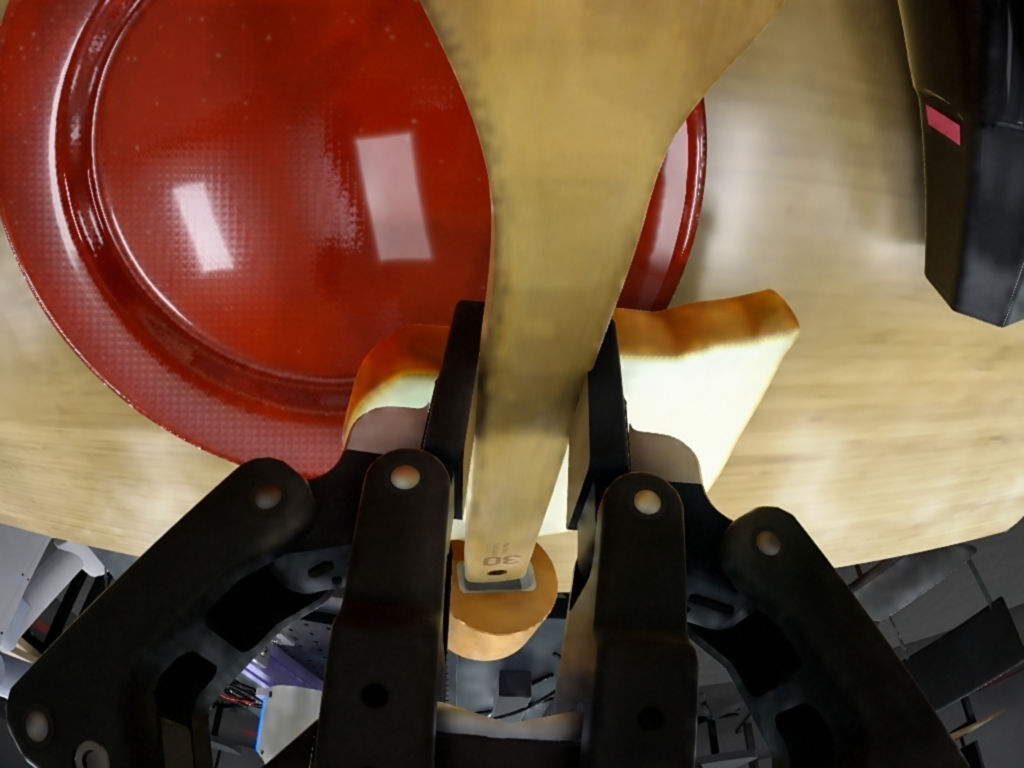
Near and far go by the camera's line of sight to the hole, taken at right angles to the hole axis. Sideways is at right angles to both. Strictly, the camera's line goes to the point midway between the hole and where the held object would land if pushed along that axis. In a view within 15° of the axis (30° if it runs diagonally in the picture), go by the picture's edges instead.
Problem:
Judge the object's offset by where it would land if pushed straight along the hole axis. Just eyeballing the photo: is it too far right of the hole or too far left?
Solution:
It's too far left.
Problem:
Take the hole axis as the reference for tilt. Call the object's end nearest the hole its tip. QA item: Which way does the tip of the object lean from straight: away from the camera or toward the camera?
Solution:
The tip leans 15° away from the camera.
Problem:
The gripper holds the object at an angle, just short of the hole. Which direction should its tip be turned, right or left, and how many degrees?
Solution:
Left, 5 degrees
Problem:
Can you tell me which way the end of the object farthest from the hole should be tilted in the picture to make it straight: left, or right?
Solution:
Right
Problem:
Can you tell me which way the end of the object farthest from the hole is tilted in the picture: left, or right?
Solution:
Left
